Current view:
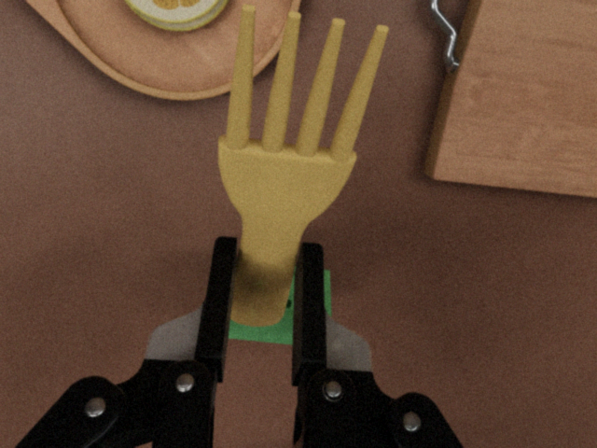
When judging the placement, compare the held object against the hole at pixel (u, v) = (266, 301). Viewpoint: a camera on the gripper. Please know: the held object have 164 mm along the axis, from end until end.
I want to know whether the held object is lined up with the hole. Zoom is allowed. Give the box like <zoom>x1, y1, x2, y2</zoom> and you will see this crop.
<zoom>150, 160, 390, 400</zoom>
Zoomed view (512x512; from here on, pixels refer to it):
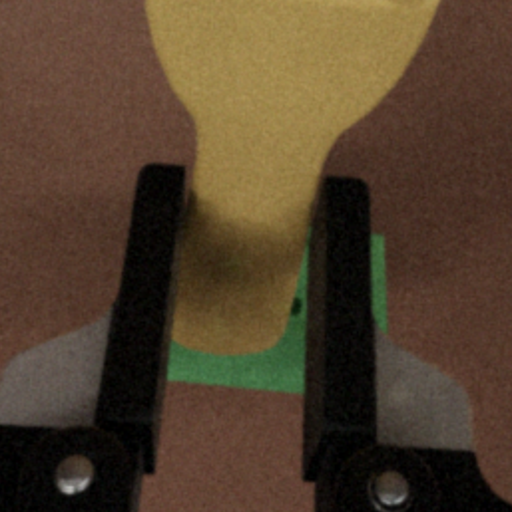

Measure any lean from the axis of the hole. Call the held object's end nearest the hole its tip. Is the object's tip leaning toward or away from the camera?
It's leaning away from the camera.

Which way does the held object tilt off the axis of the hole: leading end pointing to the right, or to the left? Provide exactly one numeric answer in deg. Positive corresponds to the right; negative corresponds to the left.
1

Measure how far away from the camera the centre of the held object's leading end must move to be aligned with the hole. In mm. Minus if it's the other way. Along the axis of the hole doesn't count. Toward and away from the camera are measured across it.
14.4

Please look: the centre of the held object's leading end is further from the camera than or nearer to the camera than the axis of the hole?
nearer

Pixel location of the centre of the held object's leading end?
(221, 347)

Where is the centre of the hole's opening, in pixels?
(249, 301)

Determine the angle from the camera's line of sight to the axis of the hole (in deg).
29

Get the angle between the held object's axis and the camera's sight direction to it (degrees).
15

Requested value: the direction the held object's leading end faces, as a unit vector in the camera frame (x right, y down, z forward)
[-0.15, 0.46, 0.88]

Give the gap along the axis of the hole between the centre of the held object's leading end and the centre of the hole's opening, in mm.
2.2

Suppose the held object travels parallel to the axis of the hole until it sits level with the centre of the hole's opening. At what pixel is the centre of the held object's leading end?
(220, 352)

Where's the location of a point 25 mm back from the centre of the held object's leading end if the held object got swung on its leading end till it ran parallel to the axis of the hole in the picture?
(238, 294)
